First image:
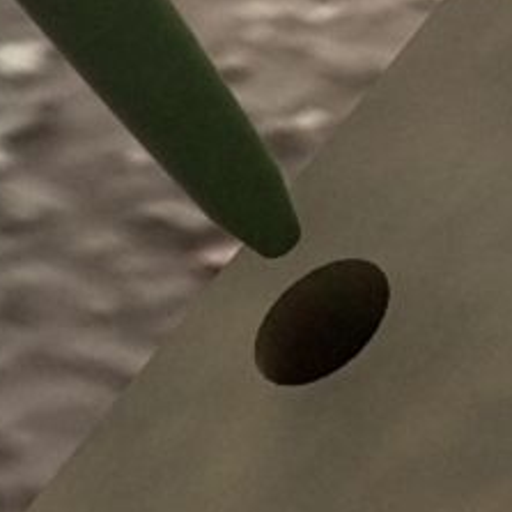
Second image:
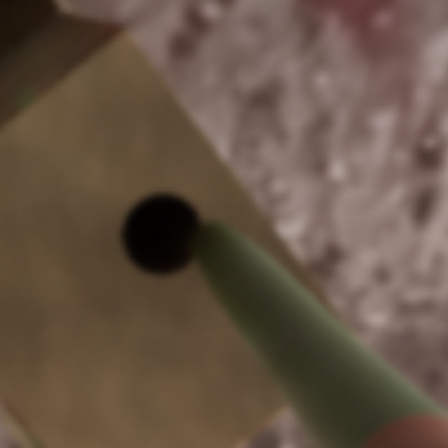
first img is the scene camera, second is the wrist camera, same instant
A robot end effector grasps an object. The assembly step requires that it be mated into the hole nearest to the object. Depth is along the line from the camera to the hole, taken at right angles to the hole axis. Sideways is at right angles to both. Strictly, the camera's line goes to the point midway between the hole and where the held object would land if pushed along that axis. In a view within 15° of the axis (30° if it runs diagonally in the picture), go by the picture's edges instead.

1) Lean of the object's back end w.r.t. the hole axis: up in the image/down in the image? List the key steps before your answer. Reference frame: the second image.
Leading end at (206, 235)
50 mm back along its center line: (283, 325)
If it were straight, that would be at (320, 285)
The difference has a component of 39.2 px down in the image
At about 9.76 px/mm, that's 39.2 / 9.76 = 4.0 mm
Its back end leans asin(4.0 / 50) = 5° that way, so its leading end points up in the image
Answer: Down
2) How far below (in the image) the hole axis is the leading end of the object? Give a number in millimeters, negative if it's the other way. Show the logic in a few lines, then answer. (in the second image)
Leading end at (206, 235), hole at (162, 234)
Gap along the axis ≈ 3.8 mm
Pushed straight in, it lands at (198, 231)
Its miss has a component of 2.0 px up in the image
Scale that way ≈ 8.53 px/mm
Offset = 2.0 / 8.53 = 0.2 mm
Answer: -0.2
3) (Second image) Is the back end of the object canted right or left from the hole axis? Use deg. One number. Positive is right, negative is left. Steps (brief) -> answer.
Leading end at (206, 235)
50 mm back along its center line: (283, 325)
If it were straight, that would be at (320, 285)
The difference has a component of 35.6 px left
At about 9.51 px/mm, that's 35.6 / 9.51 = 3.7 mm
Its back end leans asin(3.7 / 50) = 4° that way, so its leading end points right
Answer: -4
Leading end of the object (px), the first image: (279, 238)
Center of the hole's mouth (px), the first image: (321, 322)
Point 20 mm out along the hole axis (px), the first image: (144, 118)
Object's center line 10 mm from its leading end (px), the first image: (204, 140)
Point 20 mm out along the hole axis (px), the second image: (201, 253)
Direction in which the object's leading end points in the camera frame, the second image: [-0.15, -0.24, 0.96]
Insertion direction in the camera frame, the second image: [-0.23, -0.16, 0.96]
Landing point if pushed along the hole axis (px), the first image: (311, 276)
